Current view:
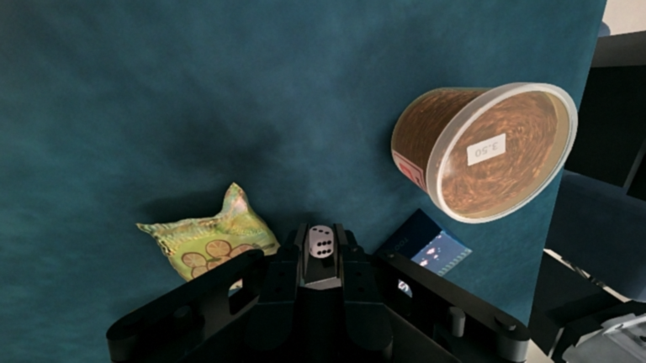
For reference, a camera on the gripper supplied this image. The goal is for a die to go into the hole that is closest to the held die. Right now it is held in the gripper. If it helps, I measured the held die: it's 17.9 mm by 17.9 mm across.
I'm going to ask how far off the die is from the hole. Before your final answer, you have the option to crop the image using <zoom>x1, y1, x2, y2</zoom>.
<zoom>260, 200, 360, 300</zoom>
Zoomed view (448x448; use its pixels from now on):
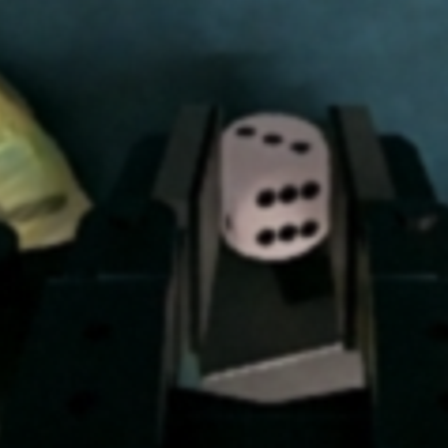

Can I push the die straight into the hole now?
No. Swing the die's tail end 9° to the near side, pivoting on its leading end. Shift the die 9 mm right and 4 mm to the far side. Then guide it straight in.

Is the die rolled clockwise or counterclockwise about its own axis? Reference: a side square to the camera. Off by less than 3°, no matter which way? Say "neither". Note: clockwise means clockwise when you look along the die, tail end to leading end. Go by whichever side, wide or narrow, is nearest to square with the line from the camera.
counterclockwise

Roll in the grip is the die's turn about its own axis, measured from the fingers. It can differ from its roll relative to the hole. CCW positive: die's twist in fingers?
+18°

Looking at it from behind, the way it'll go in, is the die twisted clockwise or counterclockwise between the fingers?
counterclockwise
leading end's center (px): x=271, y=227
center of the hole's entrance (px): x=319, y=255
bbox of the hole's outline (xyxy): [258, 209, 385, 306]
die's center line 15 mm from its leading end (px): x=272, y=153
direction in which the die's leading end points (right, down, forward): [-0.01, 0.95, 0.30]
